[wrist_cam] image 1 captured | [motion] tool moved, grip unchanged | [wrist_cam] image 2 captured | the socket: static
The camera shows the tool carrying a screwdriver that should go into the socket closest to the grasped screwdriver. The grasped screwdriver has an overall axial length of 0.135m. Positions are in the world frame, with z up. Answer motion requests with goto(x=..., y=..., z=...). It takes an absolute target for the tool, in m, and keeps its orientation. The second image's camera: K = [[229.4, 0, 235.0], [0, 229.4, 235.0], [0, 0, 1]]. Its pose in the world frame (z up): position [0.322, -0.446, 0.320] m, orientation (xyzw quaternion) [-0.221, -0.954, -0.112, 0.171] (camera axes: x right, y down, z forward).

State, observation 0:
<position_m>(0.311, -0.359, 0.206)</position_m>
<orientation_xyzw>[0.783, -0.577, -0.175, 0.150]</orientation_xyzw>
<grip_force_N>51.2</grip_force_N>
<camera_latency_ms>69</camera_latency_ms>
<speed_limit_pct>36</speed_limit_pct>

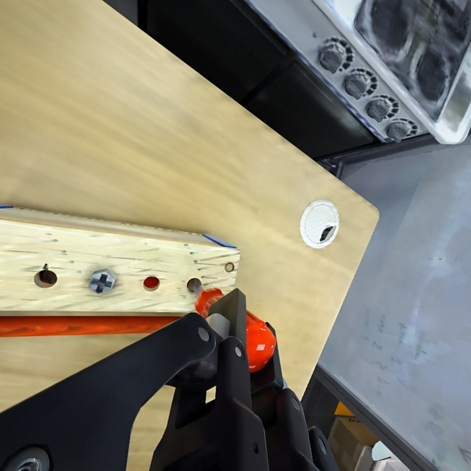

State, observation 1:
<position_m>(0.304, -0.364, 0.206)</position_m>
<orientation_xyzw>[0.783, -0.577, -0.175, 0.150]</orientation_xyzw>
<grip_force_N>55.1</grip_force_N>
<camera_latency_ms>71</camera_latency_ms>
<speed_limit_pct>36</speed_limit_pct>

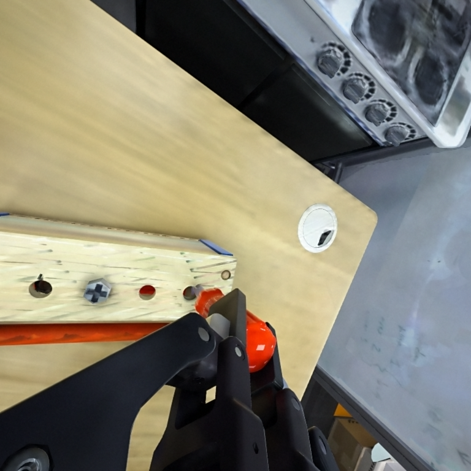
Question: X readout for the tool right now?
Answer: 0.304

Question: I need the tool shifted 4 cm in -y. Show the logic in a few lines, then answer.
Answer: Now at (0.304, -0.364, 0.206)
Move by (0.000, -0.040, 0.000)
x: 0.304 + 0.000 = 0.304
y: -0.364 - 0.040 = -0.404
z: 0.206 + 0.000 = 0.206
Answer: goto(x=0.304, y=-0.404, z=0.206)

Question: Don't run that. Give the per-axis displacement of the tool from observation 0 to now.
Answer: (-0.007, -0.005, 0.000)
